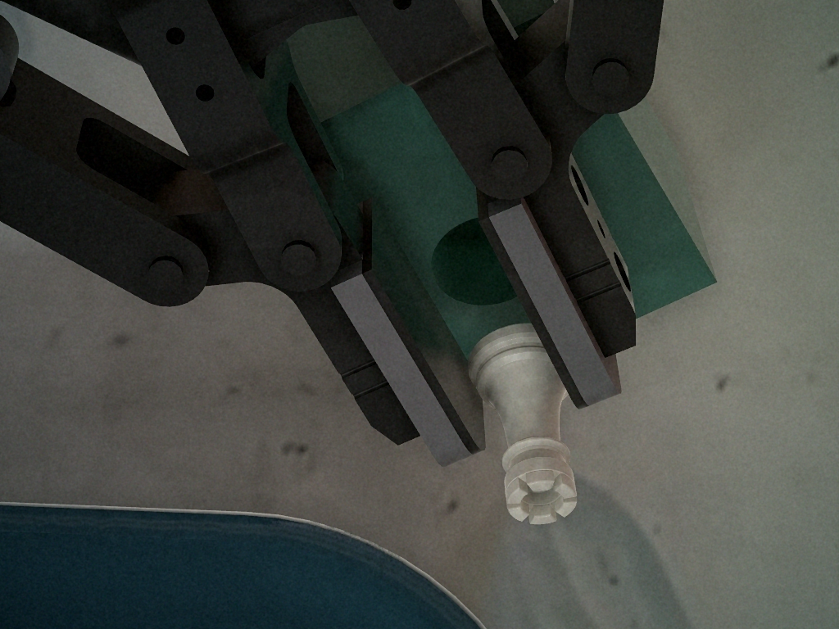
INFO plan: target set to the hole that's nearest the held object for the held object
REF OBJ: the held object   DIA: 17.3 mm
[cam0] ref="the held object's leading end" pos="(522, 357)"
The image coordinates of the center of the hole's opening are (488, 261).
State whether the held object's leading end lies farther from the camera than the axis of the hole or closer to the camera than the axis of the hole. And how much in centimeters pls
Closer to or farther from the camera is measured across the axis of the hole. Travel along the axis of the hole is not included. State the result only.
farther, 0.19 cm

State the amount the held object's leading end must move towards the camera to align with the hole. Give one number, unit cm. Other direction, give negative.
0.19

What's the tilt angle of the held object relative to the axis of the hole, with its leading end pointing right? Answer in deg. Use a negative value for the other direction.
3

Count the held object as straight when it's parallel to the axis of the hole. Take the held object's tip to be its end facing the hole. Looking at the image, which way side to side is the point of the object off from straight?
Right

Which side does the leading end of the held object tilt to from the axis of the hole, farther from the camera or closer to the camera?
closer

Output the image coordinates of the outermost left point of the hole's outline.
(431, 272)

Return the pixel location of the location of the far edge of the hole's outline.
(497, 303)

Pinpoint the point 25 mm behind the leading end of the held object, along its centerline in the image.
(539, 483)

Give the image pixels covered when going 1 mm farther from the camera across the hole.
4.7

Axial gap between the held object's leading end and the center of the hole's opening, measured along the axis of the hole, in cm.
2.22 cm

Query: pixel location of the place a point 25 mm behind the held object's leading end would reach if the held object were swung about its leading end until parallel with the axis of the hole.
(545, 468)
